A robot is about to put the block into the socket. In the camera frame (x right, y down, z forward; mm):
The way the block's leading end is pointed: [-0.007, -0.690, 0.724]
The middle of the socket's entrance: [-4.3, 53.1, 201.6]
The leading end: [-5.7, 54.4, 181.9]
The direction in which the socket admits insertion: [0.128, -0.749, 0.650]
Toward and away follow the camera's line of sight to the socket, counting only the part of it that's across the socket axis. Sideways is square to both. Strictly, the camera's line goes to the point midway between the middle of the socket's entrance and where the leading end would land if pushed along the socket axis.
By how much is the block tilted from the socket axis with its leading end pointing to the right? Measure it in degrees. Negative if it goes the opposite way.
-7

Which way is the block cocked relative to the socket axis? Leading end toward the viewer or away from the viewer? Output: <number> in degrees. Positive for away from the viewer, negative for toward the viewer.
+6

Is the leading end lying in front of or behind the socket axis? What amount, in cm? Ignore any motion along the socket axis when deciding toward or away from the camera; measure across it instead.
in front, 1.4 cm
